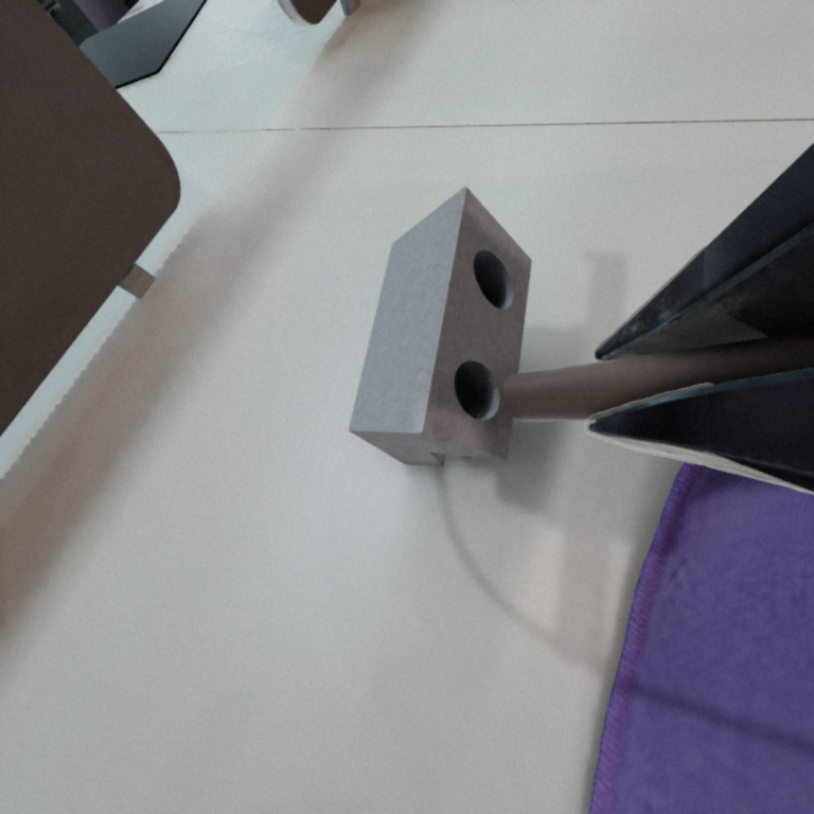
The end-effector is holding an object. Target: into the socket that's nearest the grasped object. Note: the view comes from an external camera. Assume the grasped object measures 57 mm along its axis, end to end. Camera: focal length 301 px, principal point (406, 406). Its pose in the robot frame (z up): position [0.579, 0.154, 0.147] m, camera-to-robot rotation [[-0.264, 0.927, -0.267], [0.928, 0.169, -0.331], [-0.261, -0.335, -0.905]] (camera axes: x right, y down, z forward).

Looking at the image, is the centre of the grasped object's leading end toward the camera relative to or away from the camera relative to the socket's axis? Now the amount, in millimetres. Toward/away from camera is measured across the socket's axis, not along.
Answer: away, 9.1 mm
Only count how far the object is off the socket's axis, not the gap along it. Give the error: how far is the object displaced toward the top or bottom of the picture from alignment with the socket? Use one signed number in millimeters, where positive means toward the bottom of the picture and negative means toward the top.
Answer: +2.8 mm
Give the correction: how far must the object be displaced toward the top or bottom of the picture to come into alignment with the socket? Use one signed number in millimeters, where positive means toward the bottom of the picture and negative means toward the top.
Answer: -2.8 mm
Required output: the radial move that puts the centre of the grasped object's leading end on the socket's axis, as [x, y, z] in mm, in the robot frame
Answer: [1.5, -5.2, 7.9]
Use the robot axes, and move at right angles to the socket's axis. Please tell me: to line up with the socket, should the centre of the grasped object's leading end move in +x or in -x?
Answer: +x
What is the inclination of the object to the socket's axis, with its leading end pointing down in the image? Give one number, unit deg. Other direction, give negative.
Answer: 0.1
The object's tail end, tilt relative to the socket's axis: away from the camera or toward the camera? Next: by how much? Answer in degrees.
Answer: toward, 1.1°
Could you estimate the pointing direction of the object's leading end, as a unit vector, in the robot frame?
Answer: [-0.01, -0.82, -0.57]
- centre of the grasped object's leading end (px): (518, 398)
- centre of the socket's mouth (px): (478, 390)
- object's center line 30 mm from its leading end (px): (659, 387)
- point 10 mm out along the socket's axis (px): (512, 387)
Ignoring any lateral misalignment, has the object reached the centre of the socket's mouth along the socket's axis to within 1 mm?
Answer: no
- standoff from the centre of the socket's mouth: 6.0 mm
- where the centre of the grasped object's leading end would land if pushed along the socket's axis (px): (499, 399)
